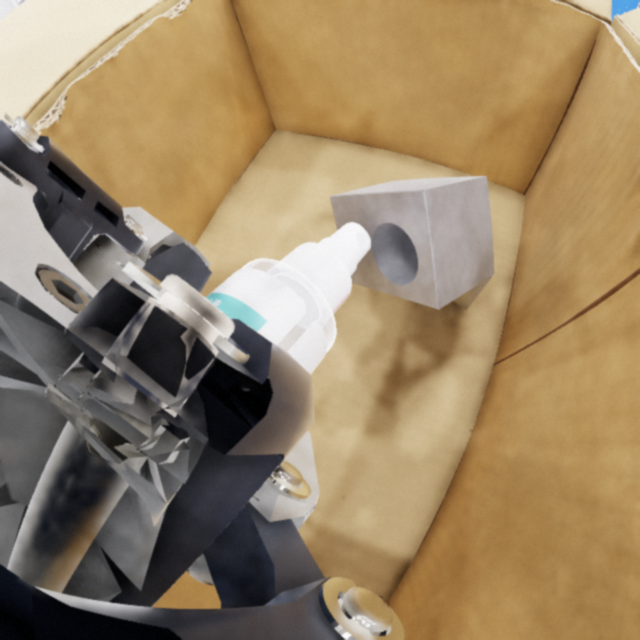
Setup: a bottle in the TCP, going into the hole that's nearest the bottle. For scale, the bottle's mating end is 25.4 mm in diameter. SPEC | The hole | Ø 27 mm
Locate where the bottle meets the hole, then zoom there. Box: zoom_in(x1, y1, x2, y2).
zoom_in(210, 90, 530, 410)
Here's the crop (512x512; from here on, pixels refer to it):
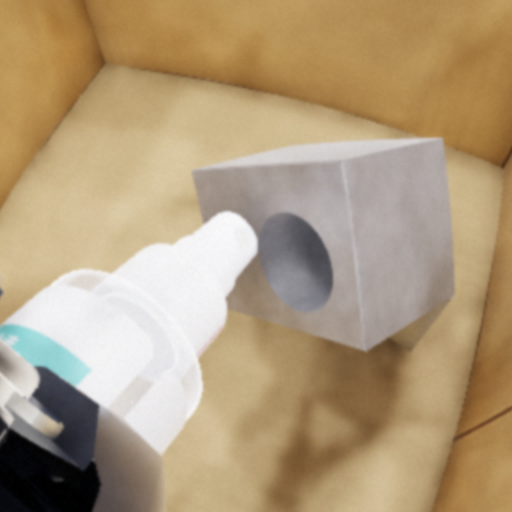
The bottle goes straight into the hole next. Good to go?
Not yet. Tilt the bottle's tail end 17.0° up in the image and 15.3° away from the camera, pivoting on its leading end. Shift the bottle 12.2 mm down in the image and 10.7 mm toward the camera. Then push it straight in.
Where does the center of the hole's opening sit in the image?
(293, 263)
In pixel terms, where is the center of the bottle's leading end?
(235, 235)
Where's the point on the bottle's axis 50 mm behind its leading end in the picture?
(118, 352)
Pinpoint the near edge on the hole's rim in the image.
(328, 252)
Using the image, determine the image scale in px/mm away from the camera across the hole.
2.5
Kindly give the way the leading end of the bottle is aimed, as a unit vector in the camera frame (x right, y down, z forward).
[0.55, -0.64, 0.54]
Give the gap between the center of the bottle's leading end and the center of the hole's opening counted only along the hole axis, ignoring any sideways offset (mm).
6.3 mm
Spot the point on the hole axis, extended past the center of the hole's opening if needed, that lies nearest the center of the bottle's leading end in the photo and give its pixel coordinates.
(275, 270)
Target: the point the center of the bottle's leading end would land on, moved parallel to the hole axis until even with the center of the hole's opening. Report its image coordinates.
(253, 229)
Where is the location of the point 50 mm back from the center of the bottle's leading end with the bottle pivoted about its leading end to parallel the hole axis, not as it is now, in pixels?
(61, 302)
